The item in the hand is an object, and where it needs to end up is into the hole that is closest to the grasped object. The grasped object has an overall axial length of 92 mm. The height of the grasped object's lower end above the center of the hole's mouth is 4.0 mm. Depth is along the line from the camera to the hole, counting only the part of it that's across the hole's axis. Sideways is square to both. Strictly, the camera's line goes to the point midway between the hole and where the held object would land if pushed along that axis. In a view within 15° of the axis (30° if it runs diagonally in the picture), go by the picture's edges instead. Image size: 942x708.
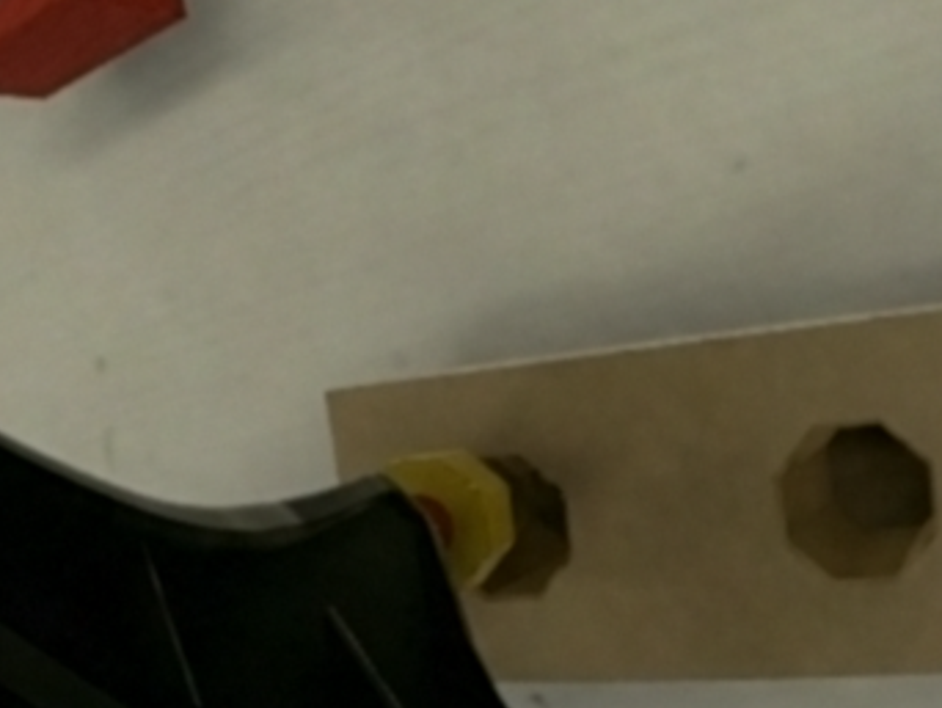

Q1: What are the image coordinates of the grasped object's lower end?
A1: [480, 504]
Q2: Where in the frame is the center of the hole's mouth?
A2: [502, 529]
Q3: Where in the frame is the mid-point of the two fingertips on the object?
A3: [312, 487]
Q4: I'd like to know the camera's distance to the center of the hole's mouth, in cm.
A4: 21.2 cm
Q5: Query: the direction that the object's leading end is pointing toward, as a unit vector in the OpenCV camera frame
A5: [0.35, -0.07, 0.93]
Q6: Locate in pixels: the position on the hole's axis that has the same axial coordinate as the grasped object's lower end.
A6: [491, 534]
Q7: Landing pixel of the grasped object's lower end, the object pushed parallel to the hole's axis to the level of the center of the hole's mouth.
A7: [491, 500]
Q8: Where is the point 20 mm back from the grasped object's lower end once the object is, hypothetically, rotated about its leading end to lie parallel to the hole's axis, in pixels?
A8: [422, 527]
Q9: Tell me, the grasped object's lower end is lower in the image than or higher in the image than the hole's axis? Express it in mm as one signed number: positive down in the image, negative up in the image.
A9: -5.4
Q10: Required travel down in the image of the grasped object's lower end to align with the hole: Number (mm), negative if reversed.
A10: 5.4
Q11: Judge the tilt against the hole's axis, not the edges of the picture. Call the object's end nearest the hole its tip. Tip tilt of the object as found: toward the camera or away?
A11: As found, the tip is tilted 10° away from the camera.
